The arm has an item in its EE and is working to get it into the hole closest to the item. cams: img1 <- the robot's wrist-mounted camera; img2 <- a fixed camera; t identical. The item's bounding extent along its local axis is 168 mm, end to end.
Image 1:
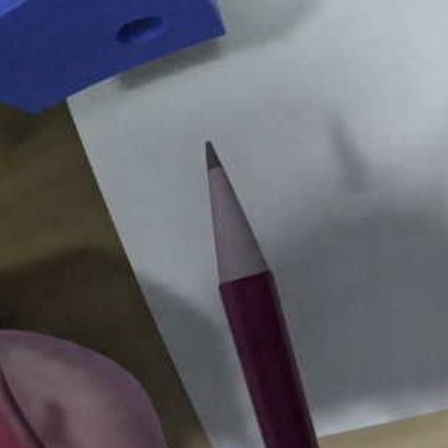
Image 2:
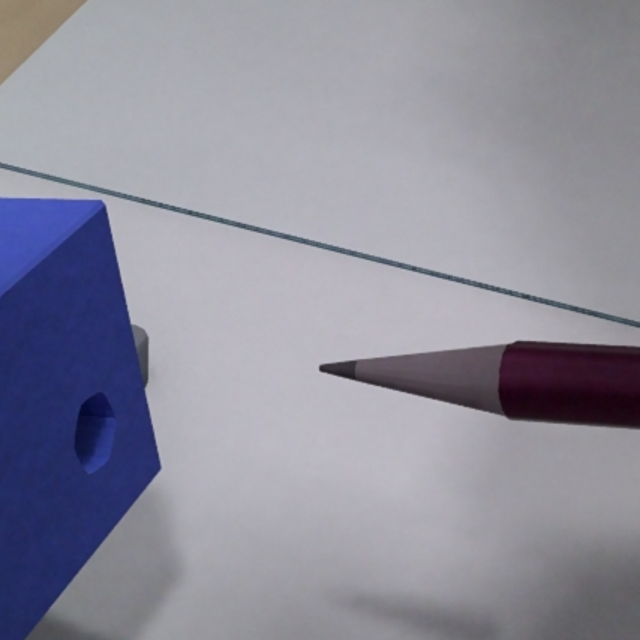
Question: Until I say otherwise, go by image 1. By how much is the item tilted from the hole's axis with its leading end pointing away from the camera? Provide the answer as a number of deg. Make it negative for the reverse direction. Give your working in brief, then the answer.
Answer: If it were straight, the item would be seen about 75° from end-on
It's seen about 74° from end-on
Its tail end leans 75 - 74 = 1° towards the camera, so its leading end points away from the camera
So: 1

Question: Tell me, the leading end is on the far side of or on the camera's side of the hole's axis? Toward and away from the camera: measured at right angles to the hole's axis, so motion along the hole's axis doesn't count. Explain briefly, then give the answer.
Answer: Image 1: leading end at (207, 141), hole at (142, 30)
Image 2: leading end at (320, 368), hole at (95, 432)
Let g be the gap along the axis, d the offset away from image 1's camera, and s the offset to the right in image 1
s ≈ 5.2 mm
In image 1 it looks 18.7 mm out along the axis: 0.87 g + 0.5 d - 0.02 s = 18.7
In image 2 it looks -9.3 mm across the axis (down is positive): 0.92 d - 0.4 s = -9.3
Solving: g = 26.1 mm, d = -7.8 mm
So: camera's side

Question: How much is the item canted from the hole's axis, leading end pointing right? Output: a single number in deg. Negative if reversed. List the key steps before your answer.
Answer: Leading end at (207, 141)
30 mm back along its center line: (261, 335)
If it were straight, that would be at (262, 334)
The difference has a component of 1.3 px left
At about 6.76 px/mm, that's 1.3 / 6.76 = 0.2 mm
Its tail end leans asin(0.2 / 30) = 0° that way
So: 0
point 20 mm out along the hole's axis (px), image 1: (168, 129)
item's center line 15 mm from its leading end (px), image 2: (452, 376)
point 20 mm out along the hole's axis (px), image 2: (254, 447)
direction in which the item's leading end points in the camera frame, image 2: [-0.91, -0.05, 0.41]
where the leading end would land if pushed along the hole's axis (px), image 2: (110, 353)
